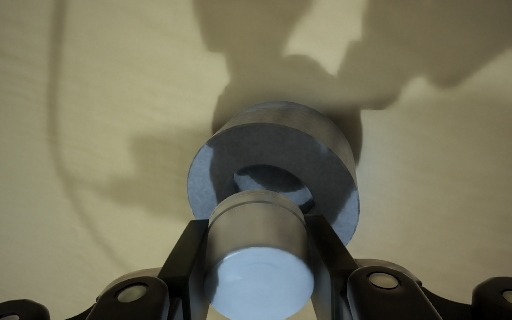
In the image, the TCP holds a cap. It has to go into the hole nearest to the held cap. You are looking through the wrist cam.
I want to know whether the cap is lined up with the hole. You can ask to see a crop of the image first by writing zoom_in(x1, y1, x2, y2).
zoom_in(160, 110, 370, 320)
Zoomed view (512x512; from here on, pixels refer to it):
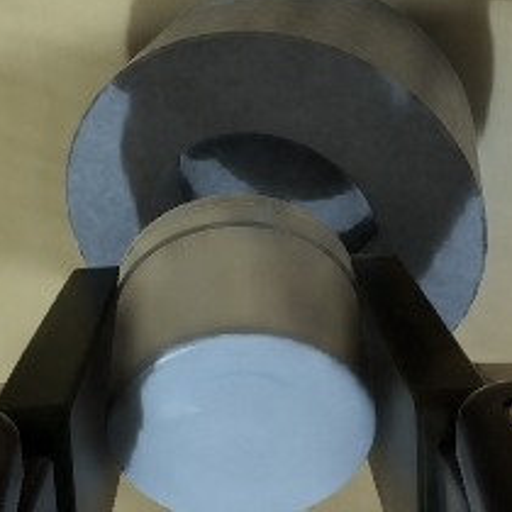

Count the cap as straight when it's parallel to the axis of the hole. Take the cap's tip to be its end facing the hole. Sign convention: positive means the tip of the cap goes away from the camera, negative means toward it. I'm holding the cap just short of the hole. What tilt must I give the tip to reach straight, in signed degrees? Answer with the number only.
-5.2

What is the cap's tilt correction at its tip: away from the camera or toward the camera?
The tip needs 5.2° toward the camera.

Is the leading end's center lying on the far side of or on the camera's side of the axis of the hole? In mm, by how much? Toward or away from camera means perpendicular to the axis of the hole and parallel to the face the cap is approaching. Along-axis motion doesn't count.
far side, 0.4 mm

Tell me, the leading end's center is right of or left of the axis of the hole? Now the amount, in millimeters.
left, 0.2 mm

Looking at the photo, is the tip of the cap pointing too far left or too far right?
It's pointing too far left.
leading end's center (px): (236, 293)
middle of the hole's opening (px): (259, 236)
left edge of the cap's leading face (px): (119, 267)
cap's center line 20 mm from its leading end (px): (240, 412)
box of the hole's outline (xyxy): [150, 133, 378, 327]
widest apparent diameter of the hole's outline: 235 px
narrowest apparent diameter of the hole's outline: 186 px
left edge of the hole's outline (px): (152, 194)
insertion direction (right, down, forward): [0.25, -0.43, 0.87]
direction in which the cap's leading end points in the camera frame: [-0.02, -0.43, 0.90]
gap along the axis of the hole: 13.2 mm
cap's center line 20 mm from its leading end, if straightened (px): (191, 409)
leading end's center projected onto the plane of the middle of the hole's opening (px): (257, 238)
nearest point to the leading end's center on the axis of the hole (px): (238, 292)
